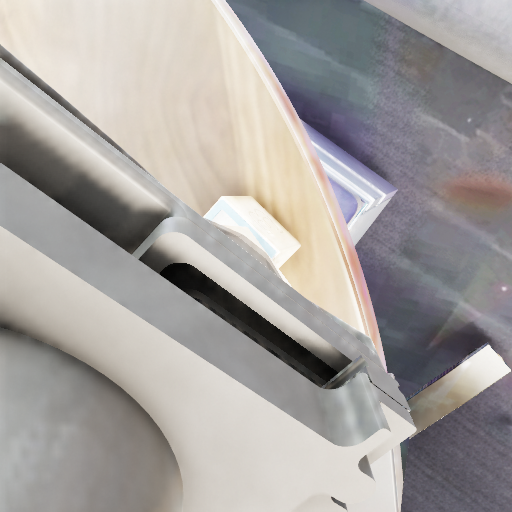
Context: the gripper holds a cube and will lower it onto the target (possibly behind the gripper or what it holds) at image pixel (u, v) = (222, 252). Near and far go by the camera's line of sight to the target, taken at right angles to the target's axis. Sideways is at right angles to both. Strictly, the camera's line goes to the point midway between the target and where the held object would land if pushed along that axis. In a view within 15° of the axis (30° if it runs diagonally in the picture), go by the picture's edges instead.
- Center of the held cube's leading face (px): [241, 286]
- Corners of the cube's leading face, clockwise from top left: [187, 277], [247, 225], [300, 296], [236, 346]
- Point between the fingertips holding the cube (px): [216, 280]
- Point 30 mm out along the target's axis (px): [184, 268]
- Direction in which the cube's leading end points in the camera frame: [0.37, -0.06, 0.93]
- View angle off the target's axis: 24.4°
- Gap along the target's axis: 4.1 mm
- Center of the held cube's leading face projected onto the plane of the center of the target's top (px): [245, 283]
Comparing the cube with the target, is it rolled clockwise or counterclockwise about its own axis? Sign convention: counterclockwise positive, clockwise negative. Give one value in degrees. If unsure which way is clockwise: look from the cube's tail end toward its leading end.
-6.1
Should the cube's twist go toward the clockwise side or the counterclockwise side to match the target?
counterclockwise
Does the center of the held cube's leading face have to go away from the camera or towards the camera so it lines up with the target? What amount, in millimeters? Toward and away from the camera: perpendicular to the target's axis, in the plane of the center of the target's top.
Away, 2.6 mm
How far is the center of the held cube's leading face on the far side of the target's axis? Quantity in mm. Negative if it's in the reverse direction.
-2.6
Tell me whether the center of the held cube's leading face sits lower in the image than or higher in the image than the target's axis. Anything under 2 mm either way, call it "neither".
Lower
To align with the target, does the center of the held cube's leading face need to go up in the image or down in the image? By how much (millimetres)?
Up, 13.3 mm
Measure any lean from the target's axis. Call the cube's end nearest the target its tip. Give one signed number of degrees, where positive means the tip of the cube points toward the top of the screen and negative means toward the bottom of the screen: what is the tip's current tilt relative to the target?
-6.3
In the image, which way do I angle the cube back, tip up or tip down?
Tip up
